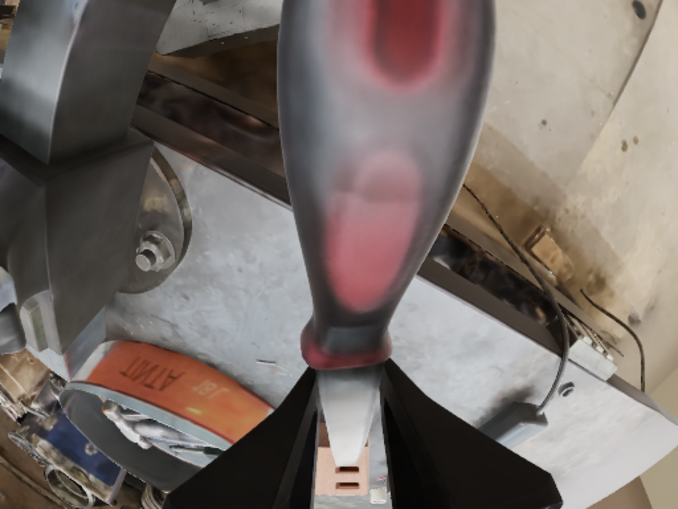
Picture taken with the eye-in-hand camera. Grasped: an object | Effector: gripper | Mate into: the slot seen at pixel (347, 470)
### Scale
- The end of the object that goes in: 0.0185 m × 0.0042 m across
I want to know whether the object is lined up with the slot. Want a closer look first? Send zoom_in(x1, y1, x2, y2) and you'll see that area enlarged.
zoom_in(270, 369, 410, 509)
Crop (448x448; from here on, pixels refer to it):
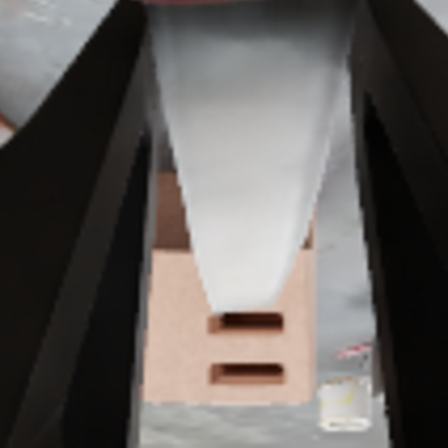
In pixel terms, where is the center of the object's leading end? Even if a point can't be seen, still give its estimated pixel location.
(242, 303)
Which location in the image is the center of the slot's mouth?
(246, 324)
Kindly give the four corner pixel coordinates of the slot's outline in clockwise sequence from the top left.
(208, 313), (283, 312), (284, 335), (208, 336)
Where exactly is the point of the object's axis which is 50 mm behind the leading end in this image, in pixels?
(245, 267)
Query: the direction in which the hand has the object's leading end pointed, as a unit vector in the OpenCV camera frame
[0.01, 0.75, 0.66]
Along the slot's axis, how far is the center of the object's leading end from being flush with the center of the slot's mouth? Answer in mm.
Unclear from nearly end-on: roughly 4 to 35 mm. A look from the side would help.
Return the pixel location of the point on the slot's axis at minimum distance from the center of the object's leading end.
(239, 328)
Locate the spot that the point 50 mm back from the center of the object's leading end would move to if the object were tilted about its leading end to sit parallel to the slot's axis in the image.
(217, 315)
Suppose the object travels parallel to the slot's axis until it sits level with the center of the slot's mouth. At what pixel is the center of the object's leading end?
(248, 301)
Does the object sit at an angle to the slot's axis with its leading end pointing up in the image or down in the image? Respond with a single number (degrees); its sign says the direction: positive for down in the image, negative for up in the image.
13
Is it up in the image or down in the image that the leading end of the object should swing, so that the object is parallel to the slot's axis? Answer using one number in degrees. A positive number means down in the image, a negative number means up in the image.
-13
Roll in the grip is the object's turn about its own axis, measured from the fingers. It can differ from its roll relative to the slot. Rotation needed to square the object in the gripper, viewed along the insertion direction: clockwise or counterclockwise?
Clockwise
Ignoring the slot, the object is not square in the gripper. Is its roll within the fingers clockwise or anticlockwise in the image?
Anticlockwise
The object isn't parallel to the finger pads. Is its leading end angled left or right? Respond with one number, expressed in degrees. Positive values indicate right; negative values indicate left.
-1
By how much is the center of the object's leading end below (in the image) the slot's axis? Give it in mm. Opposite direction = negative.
-7.1
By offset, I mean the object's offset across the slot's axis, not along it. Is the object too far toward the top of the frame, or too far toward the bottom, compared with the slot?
Too far toward the top
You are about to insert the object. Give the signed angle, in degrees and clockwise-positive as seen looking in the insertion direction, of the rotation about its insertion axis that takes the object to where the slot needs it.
+9°
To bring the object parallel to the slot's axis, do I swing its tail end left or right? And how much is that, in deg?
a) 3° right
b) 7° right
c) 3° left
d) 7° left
d
